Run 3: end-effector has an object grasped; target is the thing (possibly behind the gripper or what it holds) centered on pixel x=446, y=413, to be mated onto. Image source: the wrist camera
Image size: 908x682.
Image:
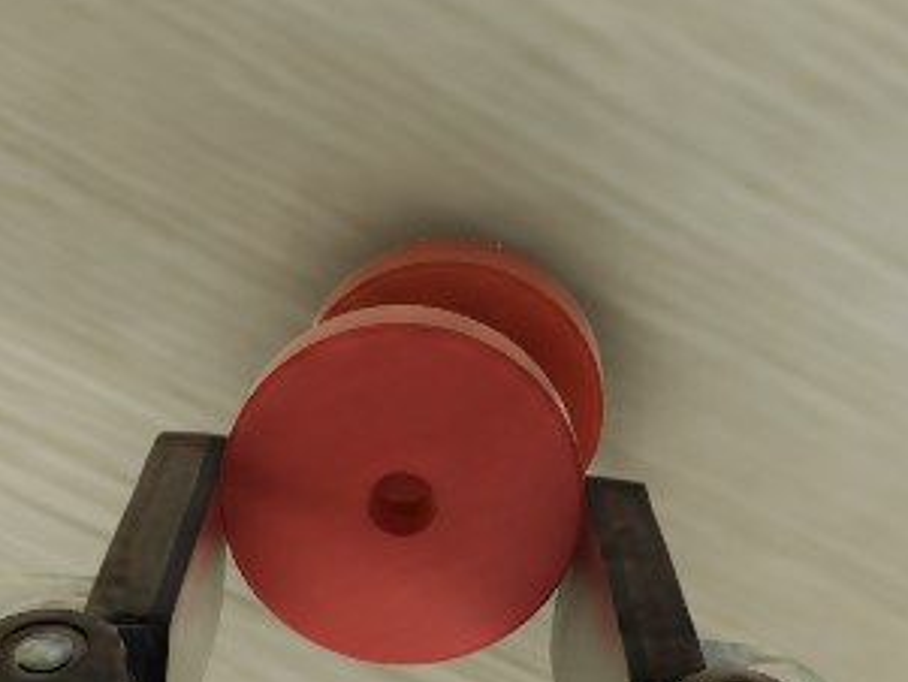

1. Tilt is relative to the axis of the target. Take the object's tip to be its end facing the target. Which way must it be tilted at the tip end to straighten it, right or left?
right

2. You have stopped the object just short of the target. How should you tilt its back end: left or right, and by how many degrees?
Left, 3°

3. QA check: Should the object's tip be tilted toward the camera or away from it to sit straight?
The tip should be tilted 9° toward the camera.
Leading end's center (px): x=404, y=472
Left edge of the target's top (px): x=289, y=387
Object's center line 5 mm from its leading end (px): x=403, y=487
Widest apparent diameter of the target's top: 314 px
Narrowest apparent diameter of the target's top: 284 px
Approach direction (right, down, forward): [0.07, -0.45, 0.89]
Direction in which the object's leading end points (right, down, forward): [0.00, -0.31, 0.95]
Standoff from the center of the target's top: 15.8 mm
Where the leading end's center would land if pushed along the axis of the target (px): x=416, y=409
